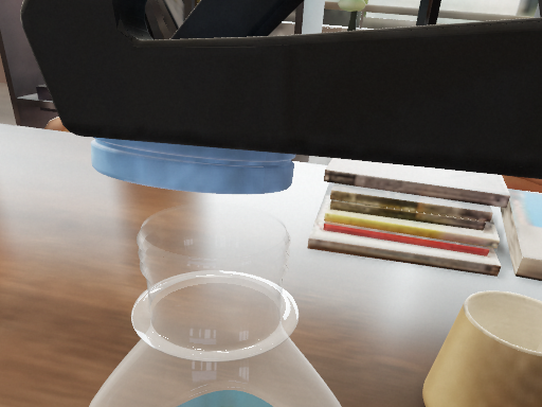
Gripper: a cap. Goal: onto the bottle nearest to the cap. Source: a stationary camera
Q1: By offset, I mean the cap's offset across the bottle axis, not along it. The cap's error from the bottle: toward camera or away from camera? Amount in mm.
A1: Toward camera, 3.0 mm.
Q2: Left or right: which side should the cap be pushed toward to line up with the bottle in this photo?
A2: right
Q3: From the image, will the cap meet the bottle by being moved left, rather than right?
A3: No
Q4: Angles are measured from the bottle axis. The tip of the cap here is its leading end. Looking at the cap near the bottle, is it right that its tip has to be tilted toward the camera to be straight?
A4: No
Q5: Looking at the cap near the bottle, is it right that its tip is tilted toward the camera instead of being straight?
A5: Yes
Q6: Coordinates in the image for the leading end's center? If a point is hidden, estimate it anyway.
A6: (195, 175)
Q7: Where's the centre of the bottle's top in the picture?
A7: (215, 230)
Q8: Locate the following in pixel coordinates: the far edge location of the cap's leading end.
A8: (195, 162)
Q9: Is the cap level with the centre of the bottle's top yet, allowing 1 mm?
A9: No
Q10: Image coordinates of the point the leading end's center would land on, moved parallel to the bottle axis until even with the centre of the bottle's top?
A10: (197, 237)
